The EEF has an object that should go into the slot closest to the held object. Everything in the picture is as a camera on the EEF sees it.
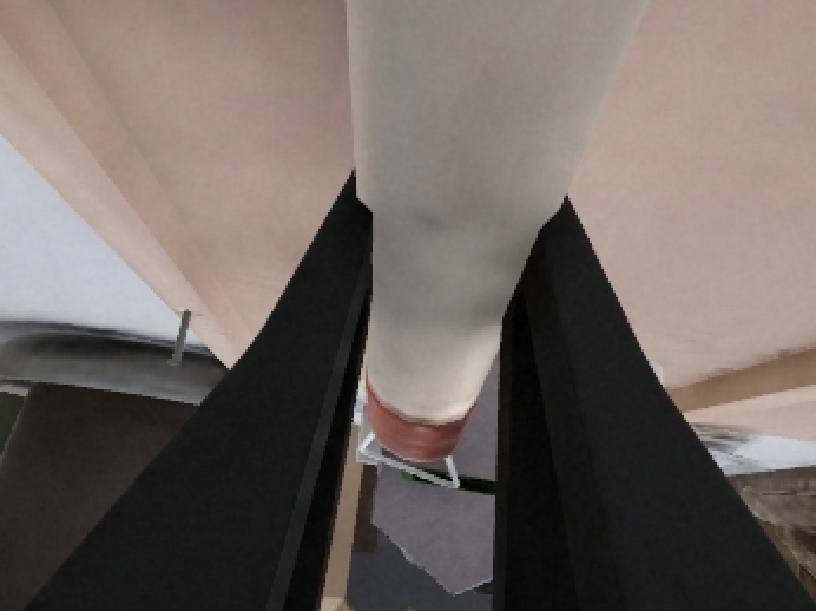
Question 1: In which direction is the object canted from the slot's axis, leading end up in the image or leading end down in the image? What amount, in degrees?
down, 10 degrees
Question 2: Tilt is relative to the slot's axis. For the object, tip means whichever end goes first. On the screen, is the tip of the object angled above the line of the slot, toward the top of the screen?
No
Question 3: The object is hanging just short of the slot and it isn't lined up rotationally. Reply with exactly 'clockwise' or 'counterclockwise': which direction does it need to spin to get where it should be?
counterclockwise
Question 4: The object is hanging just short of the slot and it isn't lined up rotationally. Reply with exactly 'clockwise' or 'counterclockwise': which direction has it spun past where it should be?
clockwise
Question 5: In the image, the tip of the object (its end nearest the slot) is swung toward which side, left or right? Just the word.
right
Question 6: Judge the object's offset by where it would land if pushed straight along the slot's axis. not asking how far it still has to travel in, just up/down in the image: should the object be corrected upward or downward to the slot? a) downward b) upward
a
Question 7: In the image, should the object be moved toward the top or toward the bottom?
Bottom
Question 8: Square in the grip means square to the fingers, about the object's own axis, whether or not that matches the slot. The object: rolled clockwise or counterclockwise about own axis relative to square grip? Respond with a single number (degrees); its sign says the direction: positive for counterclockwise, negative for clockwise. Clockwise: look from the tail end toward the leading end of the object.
-14
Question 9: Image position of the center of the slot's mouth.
[467, 483]
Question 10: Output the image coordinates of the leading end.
[407, 469]
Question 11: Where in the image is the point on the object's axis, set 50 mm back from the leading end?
[415, 428]
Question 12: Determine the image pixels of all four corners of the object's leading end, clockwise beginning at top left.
[366, 450], [451, 483], [449, 489], [364, 455]
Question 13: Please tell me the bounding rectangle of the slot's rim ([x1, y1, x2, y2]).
[412, 467, 522, 499]
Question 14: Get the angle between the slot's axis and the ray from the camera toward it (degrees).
9 degrees
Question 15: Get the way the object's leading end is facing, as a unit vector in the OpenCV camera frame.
[-0.01, 0.49, 0.87]
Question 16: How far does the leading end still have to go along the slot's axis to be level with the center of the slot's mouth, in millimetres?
Hard to tell when looking along the axis: roughly 0 to 14 mm. A side view would settle it.
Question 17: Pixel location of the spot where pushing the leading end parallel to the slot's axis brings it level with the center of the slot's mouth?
[407, 469]
